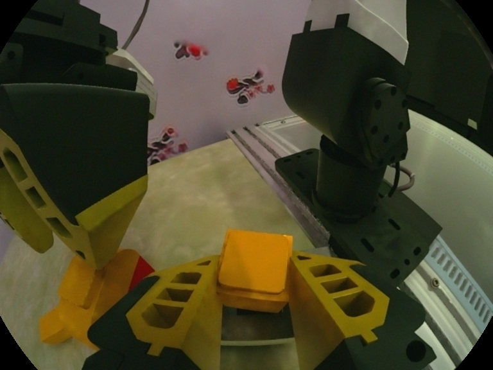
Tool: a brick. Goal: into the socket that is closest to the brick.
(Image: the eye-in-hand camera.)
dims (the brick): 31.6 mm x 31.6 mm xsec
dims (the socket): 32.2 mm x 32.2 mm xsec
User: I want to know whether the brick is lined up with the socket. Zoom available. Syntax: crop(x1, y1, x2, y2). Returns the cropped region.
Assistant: crop(210, 220, 320, 330)
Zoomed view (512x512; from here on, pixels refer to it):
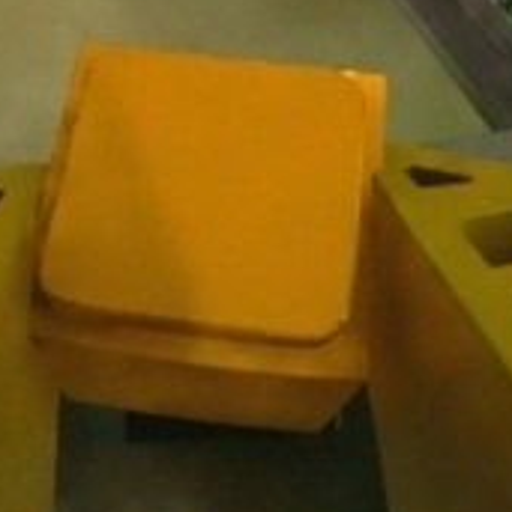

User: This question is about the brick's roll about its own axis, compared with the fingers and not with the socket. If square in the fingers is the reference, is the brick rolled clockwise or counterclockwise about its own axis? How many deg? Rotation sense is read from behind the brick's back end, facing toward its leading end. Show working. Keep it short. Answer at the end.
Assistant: Across its leading end, its midline runs from (91, 287) to (332, 317)
Square in the fingers, that would run from (89, 309) to (331, 295)
So it's rolled about 11° clockwise
Answer: clockwise, 11 degrees

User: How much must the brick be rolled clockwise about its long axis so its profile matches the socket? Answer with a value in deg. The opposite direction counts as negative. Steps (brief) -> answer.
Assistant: Across its leading end, its midline runs from (91, 287) to (332, 317)
Matched to the socket, that would run from (89, 307) to (332, 298)
So it's rolled about 10° clockwise
Answer: -10

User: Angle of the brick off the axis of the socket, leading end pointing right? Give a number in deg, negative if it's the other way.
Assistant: -4

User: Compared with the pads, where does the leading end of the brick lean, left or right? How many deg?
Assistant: 0 degrees

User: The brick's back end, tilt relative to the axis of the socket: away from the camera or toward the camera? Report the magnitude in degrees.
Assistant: toward, 8 degrees

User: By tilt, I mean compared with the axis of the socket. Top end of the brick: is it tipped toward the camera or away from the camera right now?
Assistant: toward

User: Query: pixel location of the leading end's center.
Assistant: (210, 305)

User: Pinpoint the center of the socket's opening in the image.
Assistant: (209, 327)

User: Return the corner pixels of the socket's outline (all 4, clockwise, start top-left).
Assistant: (96, 232), (319, 214), (341, 428), (86, 442)

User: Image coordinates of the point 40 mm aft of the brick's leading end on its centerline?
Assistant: (210, 195)

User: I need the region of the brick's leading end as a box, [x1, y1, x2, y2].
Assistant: [67, 183, 341, 433]

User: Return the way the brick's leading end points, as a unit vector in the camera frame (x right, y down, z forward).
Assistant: [0.04, 0.71, 0.71]

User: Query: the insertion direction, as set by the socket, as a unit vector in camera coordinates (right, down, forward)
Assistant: [0.15, 0.77, 0.61]

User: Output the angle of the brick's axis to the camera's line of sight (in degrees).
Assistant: 15 degrees

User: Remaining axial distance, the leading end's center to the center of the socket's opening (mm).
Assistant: 4.7 mm

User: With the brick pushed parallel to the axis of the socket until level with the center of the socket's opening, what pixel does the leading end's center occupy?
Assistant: (214, 317)
